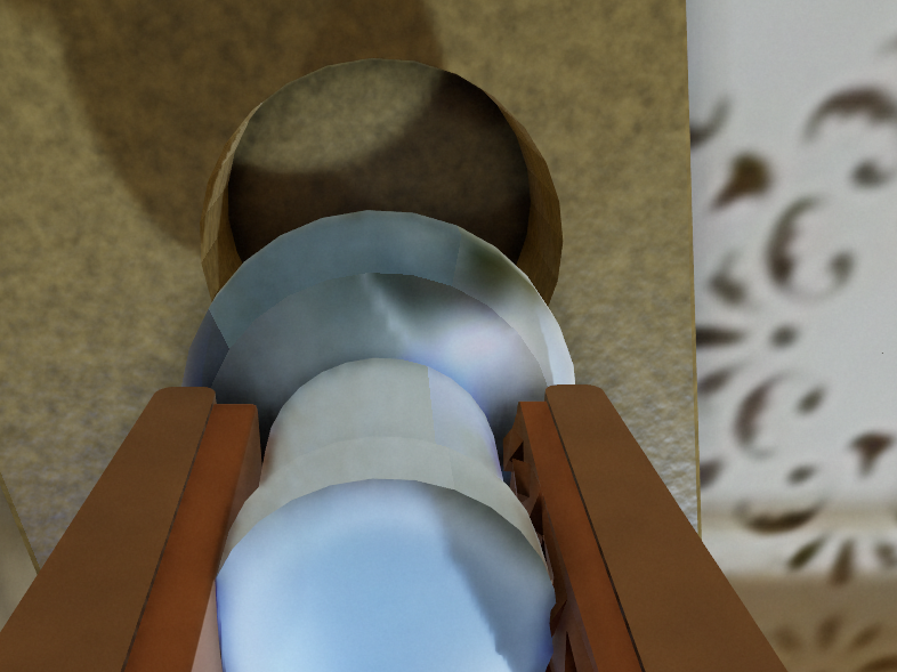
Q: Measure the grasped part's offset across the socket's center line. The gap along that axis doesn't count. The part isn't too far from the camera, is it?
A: Yes, it is.
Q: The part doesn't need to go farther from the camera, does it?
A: No, it doesn't.
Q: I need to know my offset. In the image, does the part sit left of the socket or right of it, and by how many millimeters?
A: Left of it, 0.9 mm
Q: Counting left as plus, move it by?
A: -0.9 mm
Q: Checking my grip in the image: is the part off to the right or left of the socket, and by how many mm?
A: Left, 0.9 mm
